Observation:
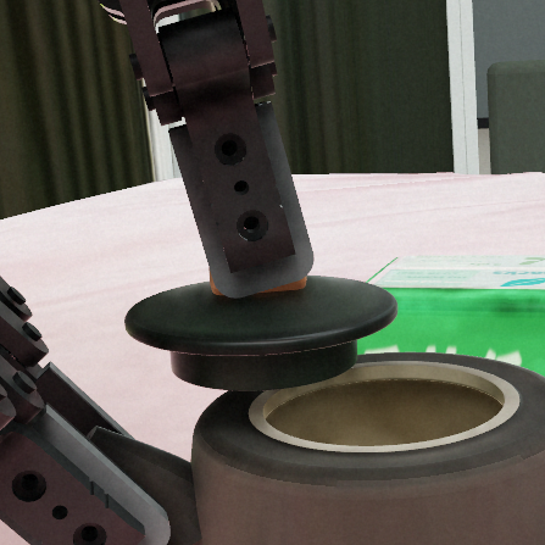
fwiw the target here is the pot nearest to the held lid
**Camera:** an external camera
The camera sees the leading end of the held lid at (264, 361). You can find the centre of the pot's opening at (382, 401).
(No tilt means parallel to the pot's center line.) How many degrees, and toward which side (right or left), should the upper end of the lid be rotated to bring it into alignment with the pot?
2° to the left
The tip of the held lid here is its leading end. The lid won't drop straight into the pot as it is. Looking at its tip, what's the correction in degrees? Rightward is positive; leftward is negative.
+2°
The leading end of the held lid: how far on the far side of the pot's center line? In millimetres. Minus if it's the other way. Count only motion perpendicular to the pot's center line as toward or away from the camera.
+4.4
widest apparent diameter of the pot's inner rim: 243 px
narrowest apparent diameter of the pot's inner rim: 80 px
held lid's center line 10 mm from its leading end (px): (262, 319)
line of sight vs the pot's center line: 71 degrees
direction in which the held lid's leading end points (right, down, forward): [0.05, 0.97, 0.24]
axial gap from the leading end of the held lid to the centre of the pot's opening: 10.1 mm
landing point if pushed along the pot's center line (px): (268, 404)
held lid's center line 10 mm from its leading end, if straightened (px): (260, 319)
